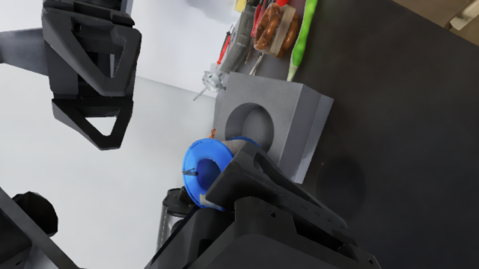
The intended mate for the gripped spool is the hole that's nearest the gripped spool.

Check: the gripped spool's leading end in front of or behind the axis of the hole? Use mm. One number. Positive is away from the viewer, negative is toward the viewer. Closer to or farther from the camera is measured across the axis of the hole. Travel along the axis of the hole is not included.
5.4
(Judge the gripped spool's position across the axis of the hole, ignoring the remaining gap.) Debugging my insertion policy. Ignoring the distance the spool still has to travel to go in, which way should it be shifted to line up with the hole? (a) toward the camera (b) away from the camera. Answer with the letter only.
a
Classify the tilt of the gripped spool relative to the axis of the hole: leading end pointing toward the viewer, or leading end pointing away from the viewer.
away
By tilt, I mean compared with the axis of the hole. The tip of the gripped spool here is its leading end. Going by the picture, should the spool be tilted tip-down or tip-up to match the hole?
tip-down
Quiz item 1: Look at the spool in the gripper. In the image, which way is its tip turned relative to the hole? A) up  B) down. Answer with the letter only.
A
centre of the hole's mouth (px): [247, 132]
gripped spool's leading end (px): [241, 164]
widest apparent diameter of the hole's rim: 60 px
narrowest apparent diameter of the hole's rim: 49 px
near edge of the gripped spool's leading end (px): [267, 164]
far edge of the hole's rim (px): [224, 134]
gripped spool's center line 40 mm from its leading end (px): [209, 174]
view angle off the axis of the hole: 35.0°
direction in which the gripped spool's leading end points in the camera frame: [0.55, -0.05, 0.83]
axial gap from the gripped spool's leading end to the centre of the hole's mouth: 2.9 mm
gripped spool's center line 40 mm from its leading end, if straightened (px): [206, 170]
